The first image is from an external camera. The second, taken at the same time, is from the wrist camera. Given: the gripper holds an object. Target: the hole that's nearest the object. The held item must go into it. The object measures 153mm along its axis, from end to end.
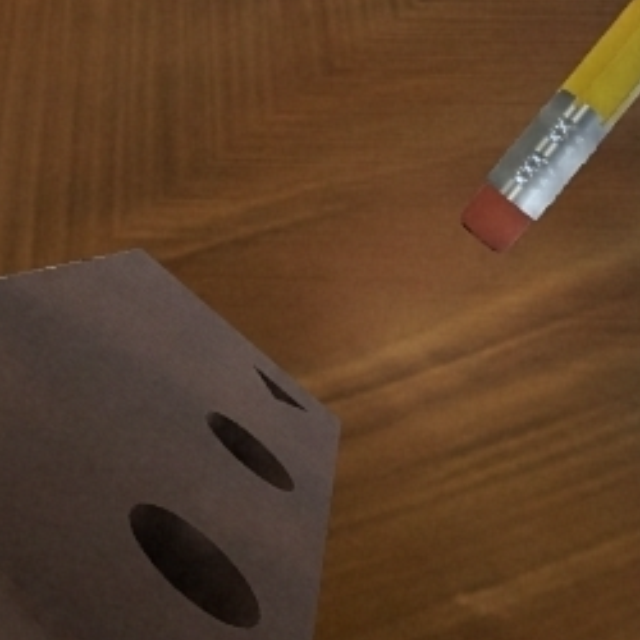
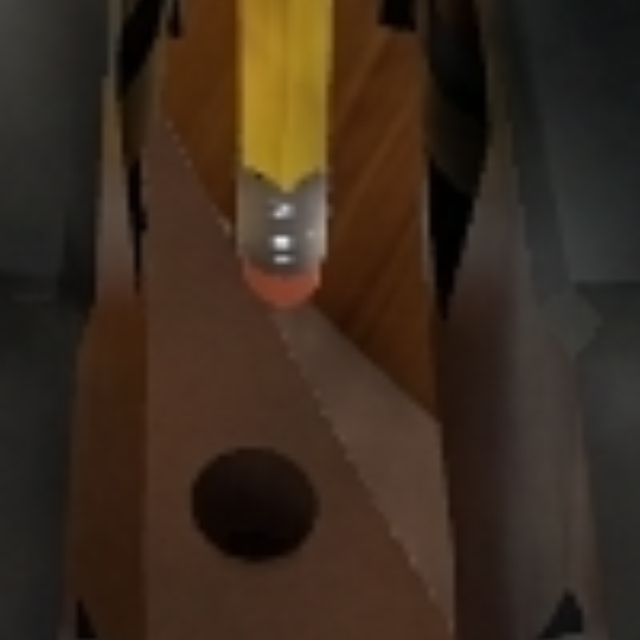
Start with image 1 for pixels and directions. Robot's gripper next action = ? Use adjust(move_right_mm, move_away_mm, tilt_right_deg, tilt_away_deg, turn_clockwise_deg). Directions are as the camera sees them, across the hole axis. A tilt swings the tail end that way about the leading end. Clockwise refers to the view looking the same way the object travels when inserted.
adjust(-4.2, -4.8, 1, 0, 0)
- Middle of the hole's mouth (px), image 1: [249, 450]
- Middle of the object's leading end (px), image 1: [477, 239]
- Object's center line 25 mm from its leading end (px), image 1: [620, 66]
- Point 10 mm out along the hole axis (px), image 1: [308, 380]
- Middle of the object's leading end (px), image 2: [281, 277]
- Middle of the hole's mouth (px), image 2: [254, 503]
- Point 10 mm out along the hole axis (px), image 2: [253, 458]
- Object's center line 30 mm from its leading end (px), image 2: [285, 57]
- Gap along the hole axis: 0.0336 m
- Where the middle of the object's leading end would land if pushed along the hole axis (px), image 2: [277, 455]
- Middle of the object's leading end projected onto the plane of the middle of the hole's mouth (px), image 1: [284, 468]

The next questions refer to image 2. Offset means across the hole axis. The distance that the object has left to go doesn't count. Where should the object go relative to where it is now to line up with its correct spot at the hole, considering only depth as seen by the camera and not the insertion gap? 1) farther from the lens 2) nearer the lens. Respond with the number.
2

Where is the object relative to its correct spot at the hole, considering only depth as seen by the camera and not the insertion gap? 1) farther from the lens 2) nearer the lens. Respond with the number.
1

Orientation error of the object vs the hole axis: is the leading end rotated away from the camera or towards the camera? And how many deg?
Away, 1 deg
